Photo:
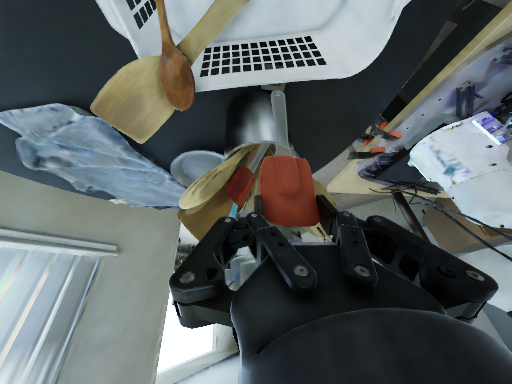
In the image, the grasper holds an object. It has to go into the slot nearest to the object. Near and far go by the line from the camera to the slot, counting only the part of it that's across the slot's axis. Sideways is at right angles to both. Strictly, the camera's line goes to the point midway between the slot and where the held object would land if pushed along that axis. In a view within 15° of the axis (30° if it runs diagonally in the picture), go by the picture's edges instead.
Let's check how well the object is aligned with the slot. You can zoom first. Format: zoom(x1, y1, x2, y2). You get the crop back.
zoom(220, 50, 320, 150)
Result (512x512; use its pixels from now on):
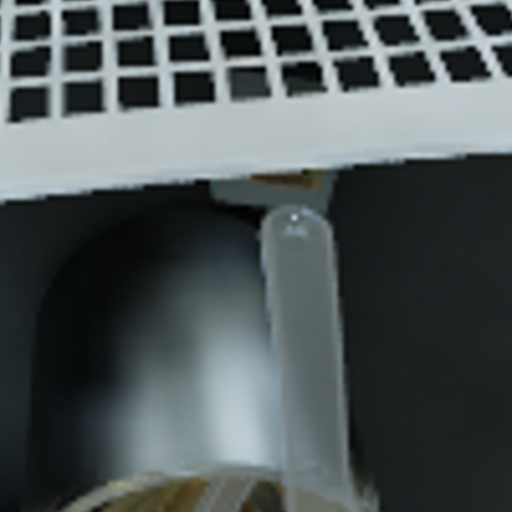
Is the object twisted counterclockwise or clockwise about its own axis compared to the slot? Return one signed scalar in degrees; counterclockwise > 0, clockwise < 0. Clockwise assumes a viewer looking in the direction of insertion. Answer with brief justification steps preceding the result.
Across its leading end, its midline runs from [277, 212] to [308, 214]
Matched to the slot, that would run from [278, 210] to [308, 215]
So it's rolled about 6° counterclockwise
Answer: 6
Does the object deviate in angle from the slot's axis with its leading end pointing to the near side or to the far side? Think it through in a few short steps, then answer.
If it were straight, the object would be seen about 30° from end-on
It's seen about 24° from end-on
Its rear end leans 30 - 24 = 6° to the near side, so its leading end points to the far side
Answer: Far side
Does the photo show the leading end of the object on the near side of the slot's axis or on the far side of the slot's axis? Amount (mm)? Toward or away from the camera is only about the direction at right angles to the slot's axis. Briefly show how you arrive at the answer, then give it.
Leading end at [293, 213], slot at [284, 173]
Gap along the axis ≈ 22.4 mm
Pushed straight in, it lands at [284, 178]
Its miss has a component of 5.3 px to the far side
Scale that way ≈ 2.89 px/mm
Offset = 5.3 / 2.89 = 1.8 mm
Answer: Far side, 1.8 mm
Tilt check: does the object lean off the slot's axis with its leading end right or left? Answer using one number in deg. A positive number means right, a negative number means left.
4
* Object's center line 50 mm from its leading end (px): [302, 290]
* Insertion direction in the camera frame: [-0.08, -0.85, 0.52]
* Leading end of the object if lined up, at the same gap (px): [293, 207]
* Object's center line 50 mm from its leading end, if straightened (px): [316, 300]
